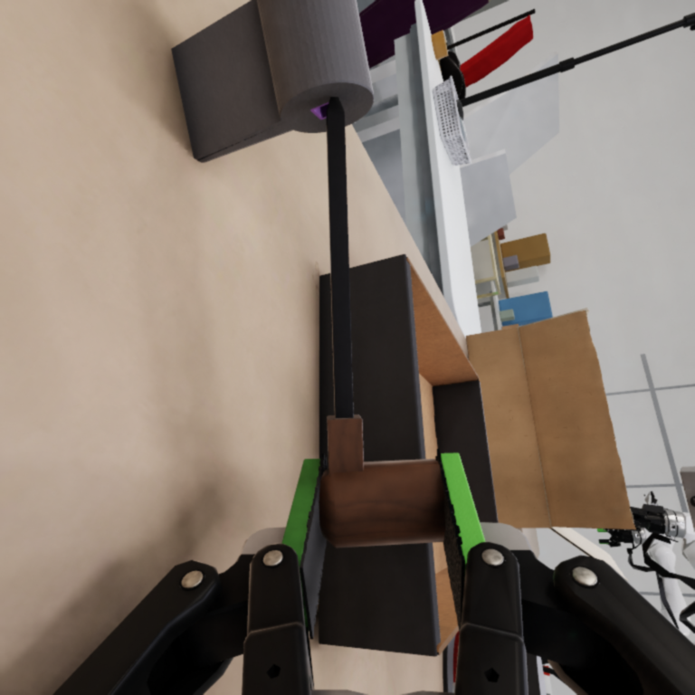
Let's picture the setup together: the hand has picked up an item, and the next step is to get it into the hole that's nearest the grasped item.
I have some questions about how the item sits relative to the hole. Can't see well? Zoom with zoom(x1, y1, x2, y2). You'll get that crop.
zoom(260, 50, 410, 200)
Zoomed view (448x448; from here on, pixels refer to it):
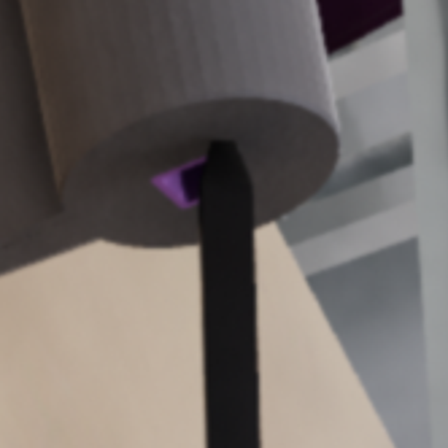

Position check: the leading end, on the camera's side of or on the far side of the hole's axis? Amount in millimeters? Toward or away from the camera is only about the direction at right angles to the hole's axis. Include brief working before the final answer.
Leading end at (223, 145), hole at (201, 180)
Gap along the axis ≈ 0.6 mm
Pushed straight in, it lands at (222, 140)
Its miss has a component of 34.4 px towards the camera
Scale that way ≈ 4.4 px/mm
Offset = 34.4 / 4.4 = 7.8 mm
Final answer: camera's side, 7.8 mm

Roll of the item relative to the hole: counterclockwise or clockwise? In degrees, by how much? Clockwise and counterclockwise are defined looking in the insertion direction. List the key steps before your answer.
Across its leading end, its midline runs from (207, 145) to (239, 146)
Matched to the hole, that would run from (208, 149) to (238, 141)
So it's rolled about 25° clockwise
Final answer: clockwise, 25 degrees

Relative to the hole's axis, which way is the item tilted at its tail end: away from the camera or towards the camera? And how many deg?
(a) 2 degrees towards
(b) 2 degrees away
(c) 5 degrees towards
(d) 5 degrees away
c

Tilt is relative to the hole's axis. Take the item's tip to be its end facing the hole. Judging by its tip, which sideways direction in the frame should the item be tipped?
Left

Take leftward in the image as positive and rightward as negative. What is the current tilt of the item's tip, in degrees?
-9°
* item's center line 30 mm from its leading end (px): (231, 410)
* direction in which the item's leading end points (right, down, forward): [-0.03, -1.00, 0.03]
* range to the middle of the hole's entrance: 17.6 cm
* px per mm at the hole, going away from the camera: 4.2
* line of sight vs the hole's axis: 64 degrees
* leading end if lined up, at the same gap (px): (202, 185)
